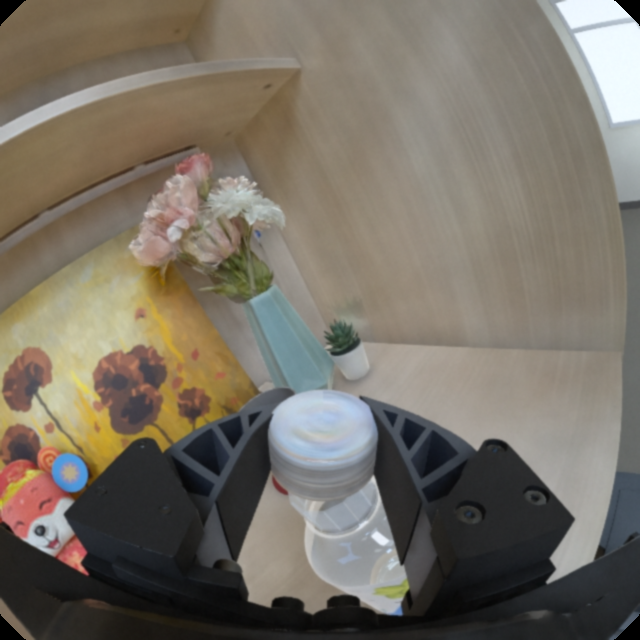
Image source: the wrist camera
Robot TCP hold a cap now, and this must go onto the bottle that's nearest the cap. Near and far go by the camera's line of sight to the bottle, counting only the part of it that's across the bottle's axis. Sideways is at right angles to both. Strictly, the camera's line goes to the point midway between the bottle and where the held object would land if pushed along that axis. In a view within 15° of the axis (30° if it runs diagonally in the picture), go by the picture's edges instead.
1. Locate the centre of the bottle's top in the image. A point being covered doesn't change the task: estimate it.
[323, 479]
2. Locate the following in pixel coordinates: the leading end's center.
[323, 458]
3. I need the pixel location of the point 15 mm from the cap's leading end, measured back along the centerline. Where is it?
[323, 432]
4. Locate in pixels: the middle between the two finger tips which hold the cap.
[323, 411]
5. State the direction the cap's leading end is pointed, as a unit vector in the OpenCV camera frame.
[0.00, 0.92, 0.39]
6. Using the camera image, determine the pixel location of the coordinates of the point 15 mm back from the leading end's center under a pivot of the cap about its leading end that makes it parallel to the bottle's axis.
[305, 433]
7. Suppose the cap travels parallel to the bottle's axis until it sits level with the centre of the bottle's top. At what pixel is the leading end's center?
[337, 479]
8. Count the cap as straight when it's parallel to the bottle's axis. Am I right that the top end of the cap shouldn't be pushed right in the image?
Yes
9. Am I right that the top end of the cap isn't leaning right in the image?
No
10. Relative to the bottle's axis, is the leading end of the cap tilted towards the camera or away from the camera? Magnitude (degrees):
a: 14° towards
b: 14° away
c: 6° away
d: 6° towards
b
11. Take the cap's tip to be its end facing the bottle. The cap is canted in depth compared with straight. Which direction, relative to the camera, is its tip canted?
Away from the camera
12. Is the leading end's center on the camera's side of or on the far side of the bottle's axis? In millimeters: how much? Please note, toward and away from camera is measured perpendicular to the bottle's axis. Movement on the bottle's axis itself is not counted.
4.4 mm to the camera's side
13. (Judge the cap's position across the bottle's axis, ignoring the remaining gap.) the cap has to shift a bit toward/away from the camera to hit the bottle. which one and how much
away, 4.4 mm
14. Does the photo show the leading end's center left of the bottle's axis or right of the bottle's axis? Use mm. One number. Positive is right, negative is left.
4.9
